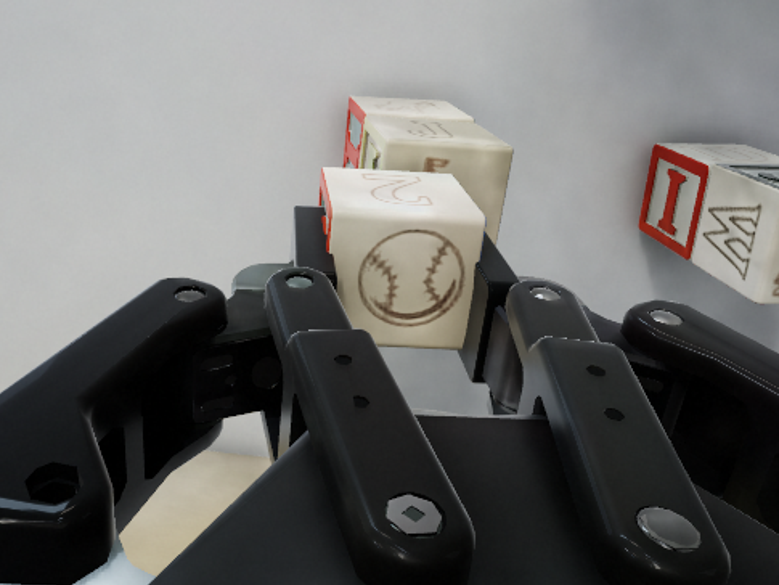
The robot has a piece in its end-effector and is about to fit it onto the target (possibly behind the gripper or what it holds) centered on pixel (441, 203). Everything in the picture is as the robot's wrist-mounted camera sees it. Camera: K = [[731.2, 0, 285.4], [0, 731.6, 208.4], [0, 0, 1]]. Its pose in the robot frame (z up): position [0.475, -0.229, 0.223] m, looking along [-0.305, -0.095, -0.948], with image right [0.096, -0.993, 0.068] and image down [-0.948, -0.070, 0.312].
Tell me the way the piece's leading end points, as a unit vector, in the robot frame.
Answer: [0.03, -0.05, -1.00]
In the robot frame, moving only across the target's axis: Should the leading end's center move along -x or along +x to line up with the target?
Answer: +x
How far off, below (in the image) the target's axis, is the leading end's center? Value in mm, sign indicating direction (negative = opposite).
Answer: 5.1
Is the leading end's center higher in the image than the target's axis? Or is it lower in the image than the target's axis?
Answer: Lower
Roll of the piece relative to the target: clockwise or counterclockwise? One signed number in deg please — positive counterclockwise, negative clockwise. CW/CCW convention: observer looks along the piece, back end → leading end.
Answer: 1
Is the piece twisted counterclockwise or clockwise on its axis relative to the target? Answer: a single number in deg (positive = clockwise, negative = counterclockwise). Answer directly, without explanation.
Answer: -1
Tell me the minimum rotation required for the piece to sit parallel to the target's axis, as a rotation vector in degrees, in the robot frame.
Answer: [3, 2, 0]
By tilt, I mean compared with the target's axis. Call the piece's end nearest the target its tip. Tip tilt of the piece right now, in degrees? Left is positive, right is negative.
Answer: -3°
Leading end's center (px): (379, 229)
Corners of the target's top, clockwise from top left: (385, 138), (515, 147), (494, 265), (370, 258)
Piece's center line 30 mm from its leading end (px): (400, 284)
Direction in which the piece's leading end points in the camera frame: [-0.02, -0.34, 0.94]
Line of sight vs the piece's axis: 23°
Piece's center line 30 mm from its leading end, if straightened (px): (408, 280)
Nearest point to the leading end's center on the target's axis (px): (444, 207)
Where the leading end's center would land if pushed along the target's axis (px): (377, 225)
